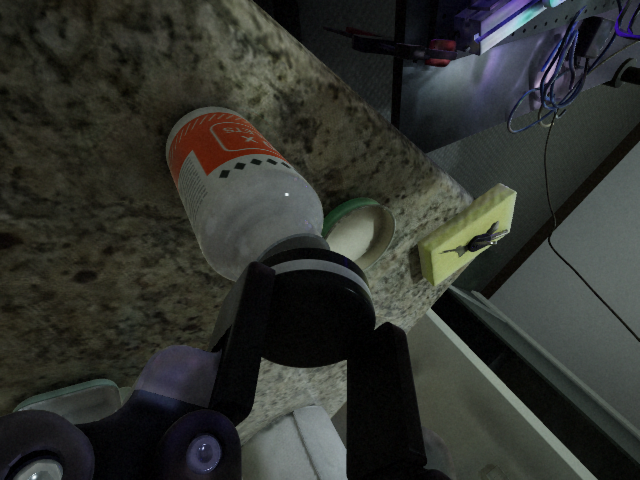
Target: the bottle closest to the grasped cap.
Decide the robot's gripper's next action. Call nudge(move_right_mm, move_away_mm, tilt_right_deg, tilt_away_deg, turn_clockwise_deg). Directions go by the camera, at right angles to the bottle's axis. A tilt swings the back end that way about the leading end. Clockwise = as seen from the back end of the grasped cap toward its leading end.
nudge(0.2, 0.2, 23, 13, 0)
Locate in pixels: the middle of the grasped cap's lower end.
[307, 295]
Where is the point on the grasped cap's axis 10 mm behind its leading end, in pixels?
[307, 319]
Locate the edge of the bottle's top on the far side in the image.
[306, 293]
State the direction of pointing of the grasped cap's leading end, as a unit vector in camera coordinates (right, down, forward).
[-0.04, -0.60, 0.80]
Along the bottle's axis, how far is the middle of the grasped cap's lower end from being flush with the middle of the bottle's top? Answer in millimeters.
13 mm
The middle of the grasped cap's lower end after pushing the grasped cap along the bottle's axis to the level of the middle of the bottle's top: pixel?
[291, 270]
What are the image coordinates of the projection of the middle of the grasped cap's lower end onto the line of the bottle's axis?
[307, 295]
